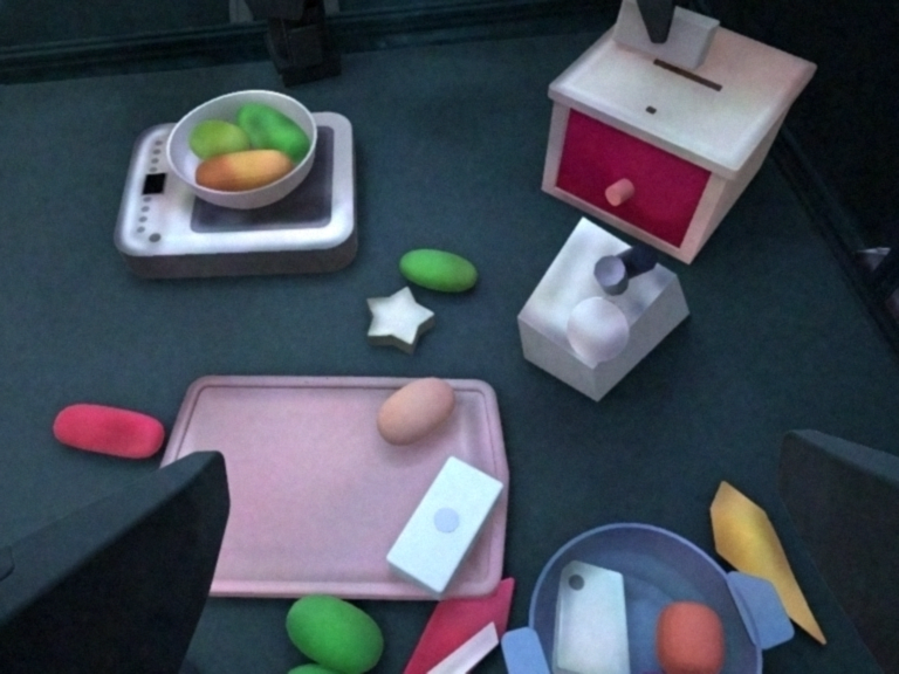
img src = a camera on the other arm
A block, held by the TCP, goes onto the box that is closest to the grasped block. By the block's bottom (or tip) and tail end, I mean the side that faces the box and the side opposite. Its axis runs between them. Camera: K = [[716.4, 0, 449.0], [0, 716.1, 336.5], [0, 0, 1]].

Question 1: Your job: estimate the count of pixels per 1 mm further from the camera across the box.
0.8
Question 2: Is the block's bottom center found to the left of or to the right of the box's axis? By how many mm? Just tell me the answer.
Left, 25.6 mm
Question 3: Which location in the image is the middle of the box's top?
(685, 75)
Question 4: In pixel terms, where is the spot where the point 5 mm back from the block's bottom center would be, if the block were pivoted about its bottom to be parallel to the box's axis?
(658, 45)
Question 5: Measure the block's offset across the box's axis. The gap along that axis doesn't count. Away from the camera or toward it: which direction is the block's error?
Away from the camera.
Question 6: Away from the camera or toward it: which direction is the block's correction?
Toward the camera.
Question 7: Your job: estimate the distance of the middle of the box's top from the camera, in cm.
61.7 cm
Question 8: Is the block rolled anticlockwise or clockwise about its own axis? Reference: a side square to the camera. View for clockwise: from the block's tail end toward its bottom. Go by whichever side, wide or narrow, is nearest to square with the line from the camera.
Clockwise
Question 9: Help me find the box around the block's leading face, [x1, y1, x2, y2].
[610, 32, 704, 71]
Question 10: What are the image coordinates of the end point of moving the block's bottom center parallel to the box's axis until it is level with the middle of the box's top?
(656, 55)
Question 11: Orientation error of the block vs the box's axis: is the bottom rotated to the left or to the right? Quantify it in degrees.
Left, 3°
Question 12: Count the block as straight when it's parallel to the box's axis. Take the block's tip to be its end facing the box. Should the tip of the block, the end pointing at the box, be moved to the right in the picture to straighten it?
Yes
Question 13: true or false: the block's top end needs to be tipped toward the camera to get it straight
true
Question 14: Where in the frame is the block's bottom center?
(657, 51)
